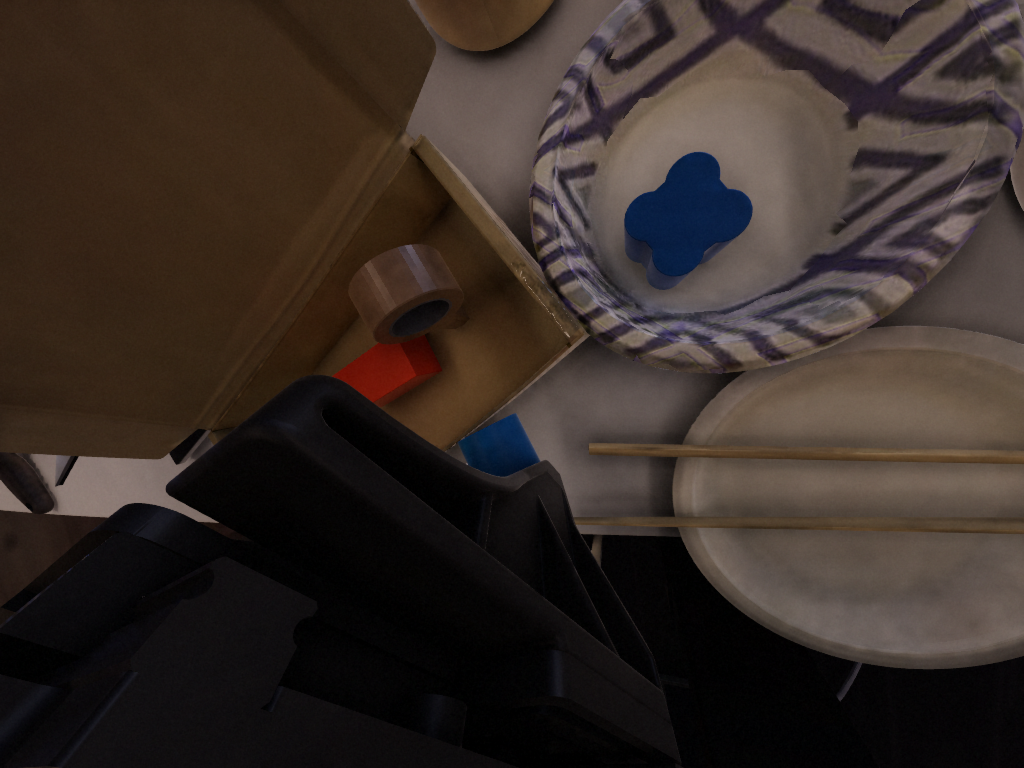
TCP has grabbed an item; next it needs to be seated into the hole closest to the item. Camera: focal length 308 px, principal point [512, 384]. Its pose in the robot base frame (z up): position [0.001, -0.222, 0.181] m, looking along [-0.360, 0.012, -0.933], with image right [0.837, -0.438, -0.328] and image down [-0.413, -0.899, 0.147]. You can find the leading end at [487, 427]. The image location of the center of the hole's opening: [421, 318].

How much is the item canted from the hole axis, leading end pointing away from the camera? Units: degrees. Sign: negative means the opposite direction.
3
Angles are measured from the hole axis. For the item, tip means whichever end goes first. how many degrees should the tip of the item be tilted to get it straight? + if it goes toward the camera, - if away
+3°
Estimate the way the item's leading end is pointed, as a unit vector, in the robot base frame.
[-0.05, 1.00, -0.08]
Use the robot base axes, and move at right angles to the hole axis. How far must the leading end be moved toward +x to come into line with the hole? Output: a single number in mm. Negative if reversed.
-4.9
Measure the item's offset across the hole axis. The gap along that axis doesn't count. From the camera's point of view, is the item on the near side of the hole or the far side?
The near side.
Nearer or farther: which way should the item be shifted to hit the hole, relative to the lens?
Farther
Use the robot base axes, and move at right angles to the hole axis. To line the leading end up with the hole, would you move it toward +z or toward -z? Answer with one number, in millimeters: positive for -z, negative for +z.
7.1
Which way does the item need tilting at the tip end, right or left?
Left
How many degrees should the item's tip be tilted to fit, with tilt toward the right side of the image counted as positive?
-4°
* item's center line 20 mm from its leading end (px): [506, 467]
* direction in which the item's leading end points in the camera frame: [-0.45, -0.89, 0.10]
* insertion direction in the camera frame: [-0.51, -0.86, 0.04]
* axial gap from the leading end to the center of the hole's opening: 61.5 mm
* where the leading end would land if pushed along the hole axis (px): [419, 311]
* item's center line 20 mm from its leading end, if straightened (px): [509, 465]
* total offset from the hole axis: 8.6 mm
